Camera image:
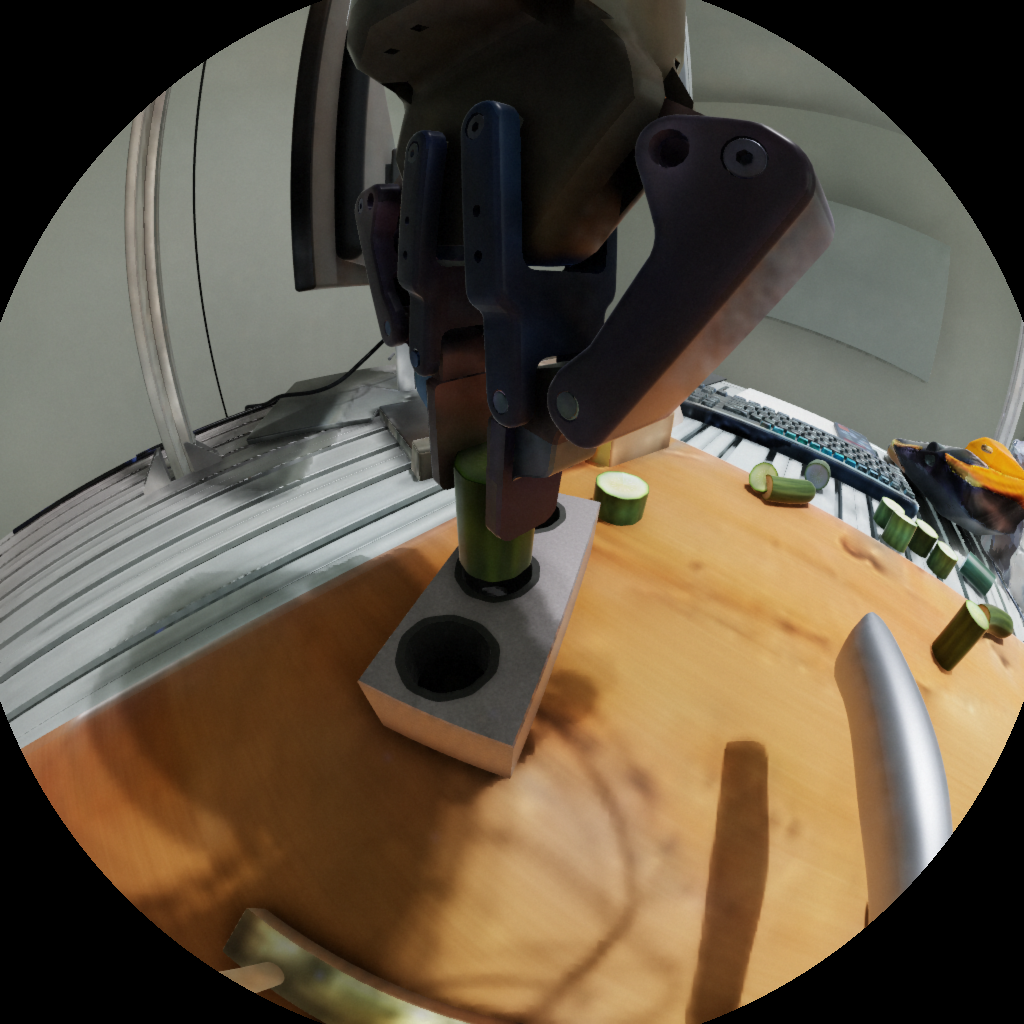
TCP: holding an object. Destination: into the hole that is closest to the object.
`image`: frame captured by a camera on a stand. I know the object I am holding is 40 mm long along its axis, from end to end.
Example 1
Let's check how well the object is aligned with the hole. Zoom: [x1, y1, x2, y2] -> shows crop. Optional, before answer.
[450, 500, 600, 650]
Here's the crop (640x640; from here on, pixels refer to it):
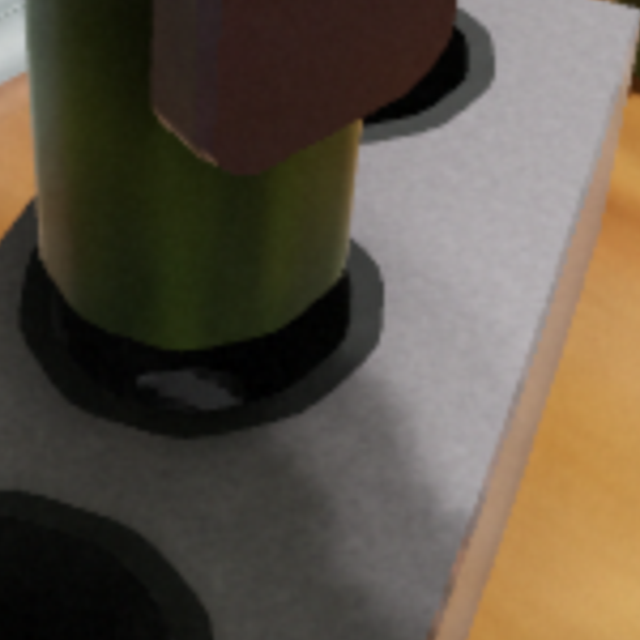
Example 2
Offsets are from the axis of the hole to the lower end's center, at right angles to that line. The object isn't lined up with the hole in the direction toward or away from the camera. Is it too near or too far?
Too near
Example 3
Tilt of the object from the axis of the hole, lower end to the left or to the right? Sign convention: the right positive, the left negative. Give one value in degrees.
-1
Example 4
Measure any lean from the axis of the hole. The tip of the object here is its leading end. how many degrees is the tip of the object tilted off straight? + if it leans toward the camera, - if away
-3°
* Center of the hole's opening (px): x=199, y=297
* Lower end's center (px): x=193, y=230
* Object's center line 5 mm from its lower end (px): x=193, y=189
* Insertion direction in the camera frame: [-0.03, 0.82, 0.57]
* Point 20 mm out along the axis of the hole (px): x=200, y=124
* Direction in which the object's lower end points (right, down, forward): [-0.04, 0.79, 0.62]
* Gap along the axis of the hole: 9.4 mm
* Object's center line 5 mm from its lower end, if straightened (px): x=193, y=186
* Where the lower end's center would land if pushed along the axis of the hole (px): x=193, y=308
